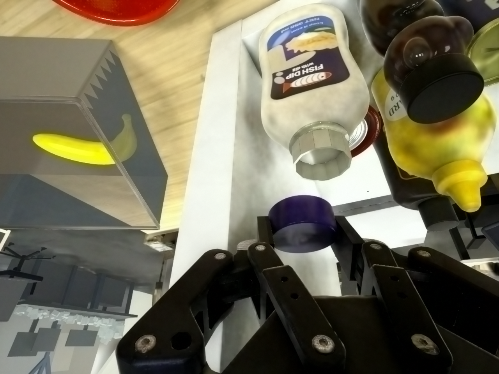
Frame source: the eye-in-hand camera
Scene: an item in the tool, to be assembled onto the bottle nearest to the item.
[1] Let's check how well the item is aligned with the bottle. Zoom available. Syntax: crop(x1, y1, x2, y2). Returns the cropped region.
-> crop(180, 80, 370, 270)
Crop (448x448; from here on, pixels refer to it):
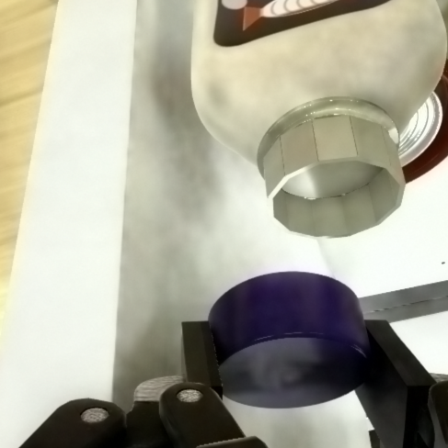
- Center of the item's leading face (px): x=281, y=316
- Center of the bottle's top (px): x=334, y=202
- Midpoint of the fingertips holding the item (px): x=280, y=351
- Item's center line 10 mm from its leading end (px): x=286, y=349
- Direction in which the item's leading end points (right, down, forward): [-0.01, -0.79, 0.61]
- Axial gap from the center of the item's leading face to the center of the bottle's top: 26.6 mm
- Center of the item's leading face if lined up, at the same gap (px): x=349, y=288
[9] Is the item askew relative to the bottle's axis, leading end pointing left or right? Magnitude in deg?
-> Left, 2°
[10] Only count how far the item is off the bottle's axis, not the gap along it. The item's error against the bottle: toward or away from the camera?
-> Away
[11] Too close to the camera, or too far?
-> Too far.
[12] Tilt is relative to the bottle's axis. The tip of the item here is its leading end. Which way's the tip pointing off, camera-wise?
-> Away from the camera.
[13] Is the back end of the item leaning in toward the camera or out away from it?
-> toward
